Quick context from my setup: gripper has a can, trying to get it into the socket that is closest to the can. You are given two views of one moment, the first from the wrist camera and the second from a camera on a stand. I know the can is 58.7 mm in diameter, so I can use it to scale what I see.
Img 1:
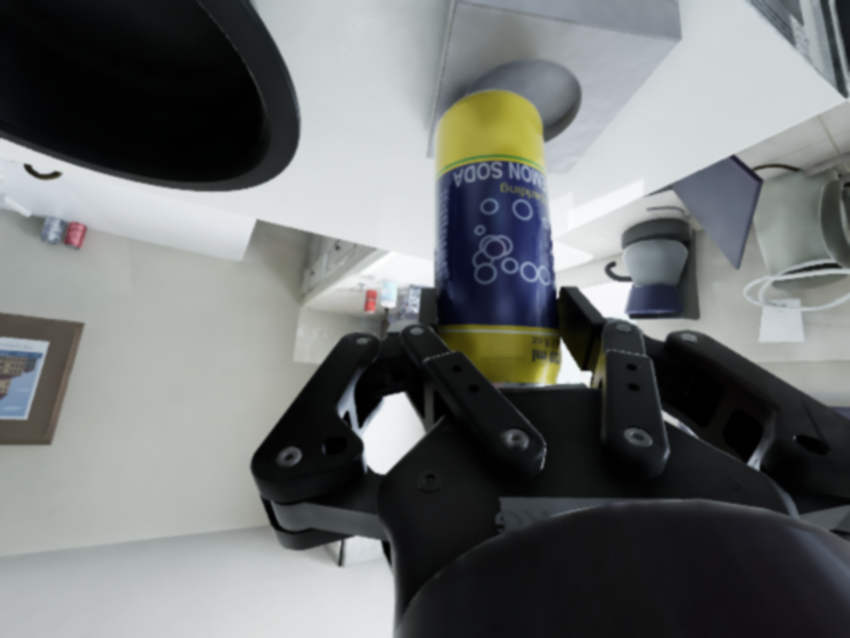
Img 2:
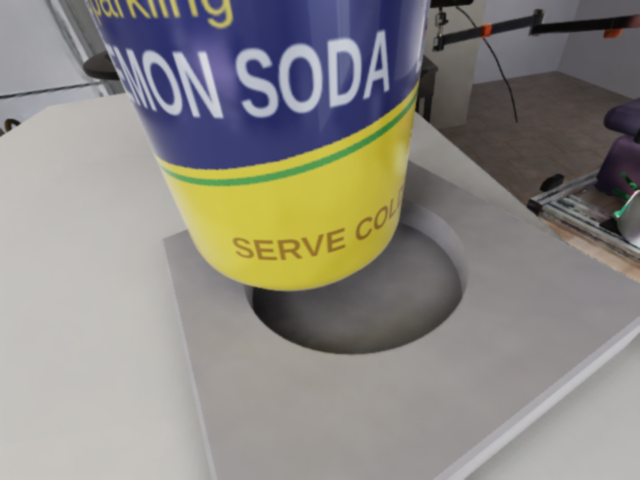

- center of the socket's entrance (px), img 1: (518, 111)
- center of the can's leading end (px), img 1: (486, 126)
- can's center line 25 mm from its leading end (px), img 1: (487, 165)
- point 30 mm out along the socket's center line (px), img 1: (517, 161)
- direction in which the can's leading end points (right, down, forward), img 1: [0.01, -0.97, 0.24]
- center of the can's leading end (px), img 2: (298, 227)
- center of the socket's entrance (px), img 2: (350, 253)
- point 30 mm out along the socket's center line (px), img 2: (342, 158)
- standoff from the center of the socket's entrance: 4.3 mm
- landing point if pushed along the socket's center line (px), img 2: (300, 237)
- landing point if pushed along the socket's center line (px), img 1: (486, 120)

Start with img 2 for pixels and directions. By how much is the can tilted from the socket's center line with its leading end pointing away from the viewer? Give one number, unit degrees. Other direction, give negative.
+2

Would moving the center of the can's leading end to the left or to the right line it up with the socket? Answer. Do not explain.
right

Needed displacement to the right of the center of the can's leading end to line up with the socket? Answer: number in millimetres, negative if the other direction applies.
+14.1

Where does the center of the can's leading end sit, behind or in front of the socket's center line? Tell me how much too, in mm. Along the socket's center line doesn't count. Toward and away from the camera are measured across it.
10.3 mm behind

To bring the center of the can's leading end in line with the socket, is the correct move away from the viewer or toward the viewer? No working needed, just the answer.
toward

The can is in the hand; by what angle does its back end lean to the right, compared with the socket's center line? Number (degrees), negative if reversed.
+4

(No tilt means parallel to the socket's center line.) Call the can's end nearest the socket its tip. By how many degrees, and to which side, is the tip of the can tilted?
4° to the left

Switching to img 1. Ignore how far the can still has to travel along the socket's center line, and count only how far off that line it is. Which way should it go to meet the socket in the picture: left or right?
Right

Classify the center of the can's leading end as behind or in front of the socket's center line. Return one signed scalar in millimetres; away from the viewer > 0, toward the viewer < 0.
+4.1
